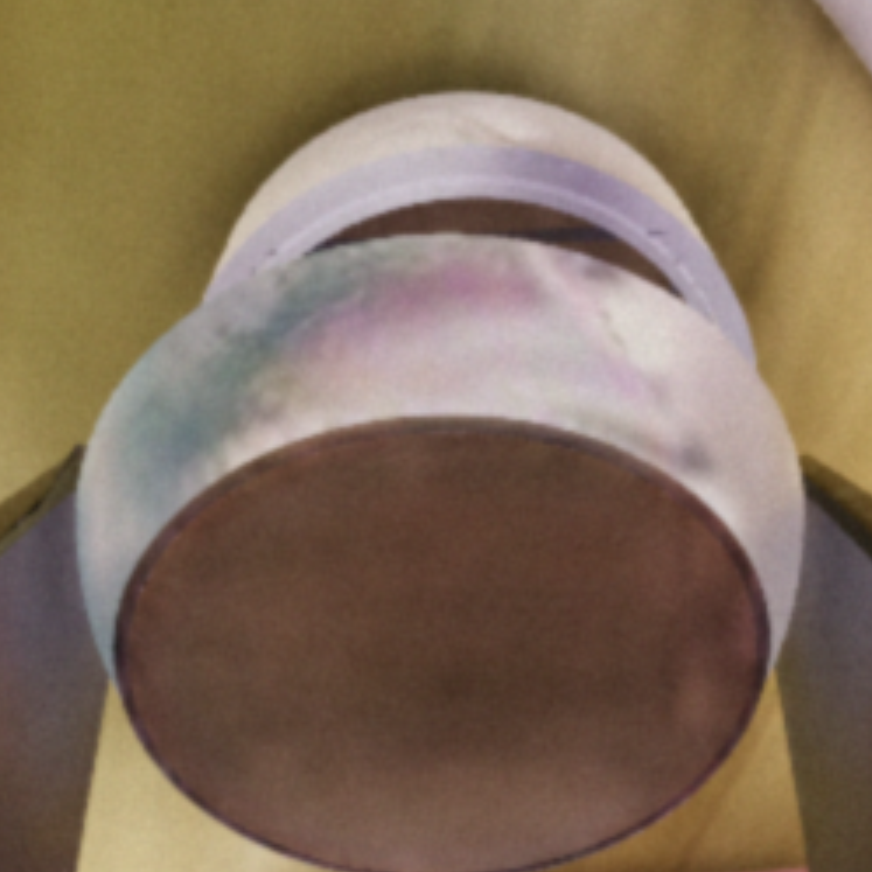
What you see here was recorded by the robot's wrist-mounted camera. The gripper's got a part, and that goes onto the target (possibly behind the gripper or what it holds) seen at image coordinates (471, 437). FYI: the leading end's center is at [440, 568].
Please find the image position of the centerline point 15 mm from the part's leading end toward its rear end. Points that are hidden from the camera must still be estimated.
[441, 672]
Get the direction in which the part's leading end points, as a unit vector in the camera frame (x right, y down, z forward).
[0.02, -0.47, 0.88]
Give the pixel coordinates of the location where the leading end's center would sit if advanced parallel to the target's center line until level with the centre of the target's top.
[438, 404]
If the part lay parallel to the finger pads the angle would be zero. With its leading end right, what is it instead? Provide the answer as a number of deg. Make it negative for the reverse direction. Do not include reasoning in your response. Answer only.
-0.2
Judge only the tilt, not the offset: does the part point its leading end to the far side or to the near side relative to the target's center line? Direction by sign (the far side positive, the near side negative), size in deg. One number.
-3.5
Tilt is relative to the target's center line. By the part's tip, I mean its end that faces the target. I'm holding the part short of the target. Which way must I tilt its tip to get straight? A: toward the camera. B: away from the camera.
B
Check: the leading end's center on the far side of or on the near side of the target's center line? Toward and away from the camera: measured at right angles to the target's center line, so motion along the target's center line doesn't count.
Near side
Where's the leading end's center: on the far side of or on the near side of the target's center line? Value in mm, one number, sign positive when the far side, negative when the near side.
-5.0
